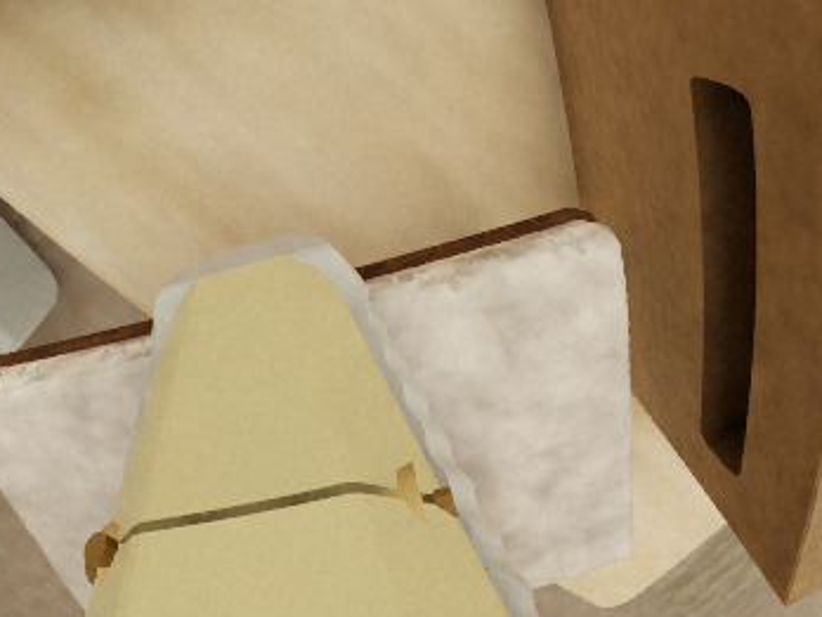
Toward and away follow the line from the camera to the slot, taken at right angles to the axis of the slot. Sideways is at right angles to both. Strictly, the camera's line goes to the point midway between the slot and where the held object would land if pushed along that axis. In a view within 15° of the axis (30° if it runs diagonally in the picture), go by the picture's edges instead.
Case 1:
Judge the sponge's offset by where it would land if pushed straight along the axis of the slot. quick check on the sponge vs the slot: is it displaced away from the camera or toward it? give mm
away from the camera, 7.9 mm

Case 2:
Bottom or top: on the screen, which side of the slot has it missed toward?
bottom

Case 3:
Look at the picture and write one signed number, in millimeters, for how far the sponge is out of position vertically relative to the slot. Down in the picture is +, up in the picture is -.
+10.2 mm

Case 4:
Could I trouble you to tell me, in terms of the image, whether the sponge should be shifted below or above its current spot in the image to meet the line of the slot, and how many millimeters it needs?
Above, 10.2 mm
